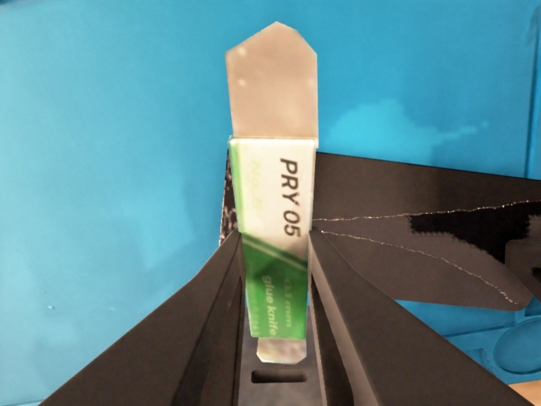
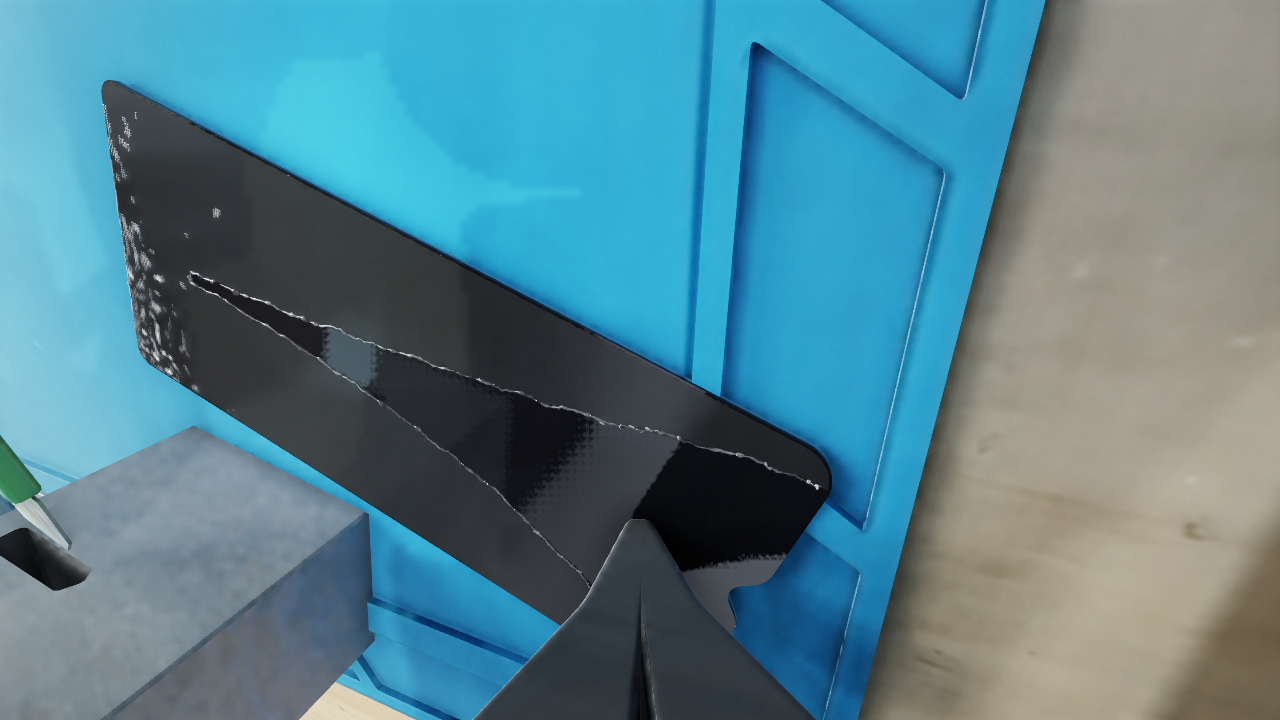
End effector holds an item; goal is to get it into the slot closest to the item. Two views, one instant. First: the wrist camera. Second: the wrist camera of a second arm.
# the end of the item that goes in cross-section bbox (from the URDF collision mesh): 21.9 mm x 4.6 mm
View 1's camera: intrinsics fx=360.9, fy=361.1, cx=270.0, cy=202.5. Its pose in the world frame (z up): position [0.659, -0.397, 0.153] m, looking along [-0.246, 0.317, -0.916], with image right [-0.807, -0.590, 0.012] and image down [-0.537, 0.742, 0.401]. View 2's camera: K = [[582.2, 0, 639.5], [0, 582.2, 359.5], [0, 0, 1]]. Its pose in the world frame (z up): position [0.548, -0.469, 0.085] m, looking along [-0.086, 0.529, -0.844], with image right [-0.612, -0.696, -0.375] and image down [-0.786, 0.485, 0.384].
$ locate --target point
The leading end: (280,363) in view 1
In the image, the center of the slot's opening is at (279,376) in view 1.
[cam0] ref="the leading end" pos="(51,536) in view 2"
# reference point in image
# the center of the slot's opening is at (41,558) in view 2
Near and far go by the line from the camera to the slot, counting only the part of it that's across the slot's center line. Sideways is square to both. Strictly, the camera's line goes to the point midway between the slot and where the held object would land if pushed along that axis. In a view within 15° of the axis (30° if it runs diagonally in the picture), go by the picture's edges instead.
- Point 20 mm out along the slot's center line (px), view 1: (279,339)
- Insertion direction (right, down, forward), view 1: [0.02, 0.92, 0.40]
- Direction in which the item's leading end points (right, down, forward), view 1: [0.02, 0.84, 0.55]
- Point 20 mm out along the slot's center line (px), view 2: (9,484)
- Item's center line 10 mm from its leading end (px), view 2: (25,505)
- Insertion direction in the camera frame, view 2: [-0.19, 0.86, 0.47]
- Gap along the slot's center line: 4.2 mm
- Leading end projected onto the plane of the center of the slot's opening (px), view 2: (57,550)
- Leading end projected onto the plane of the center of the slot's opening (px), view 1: (280,370)
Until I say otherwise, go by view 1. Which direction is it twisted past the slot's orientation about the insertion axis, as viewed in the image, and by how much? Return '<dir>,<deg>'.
clockwise,2.9
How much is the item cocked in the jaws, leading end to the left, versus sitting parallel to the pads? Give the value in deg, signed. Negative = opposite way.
1.1
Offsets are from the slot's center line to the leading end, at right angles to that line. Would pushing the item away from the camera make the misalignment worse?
Yes
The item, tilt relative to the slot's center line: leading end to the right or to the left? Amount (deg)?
0.2° right
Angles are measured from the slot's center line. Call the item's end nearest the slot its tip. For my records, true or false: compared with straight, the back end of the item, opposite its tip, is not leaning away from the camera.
True
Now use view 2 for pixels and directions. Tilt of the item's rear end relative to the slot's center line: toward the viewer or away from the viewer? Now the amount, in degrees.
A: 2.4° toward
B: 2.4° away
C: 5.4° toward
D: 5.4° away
A
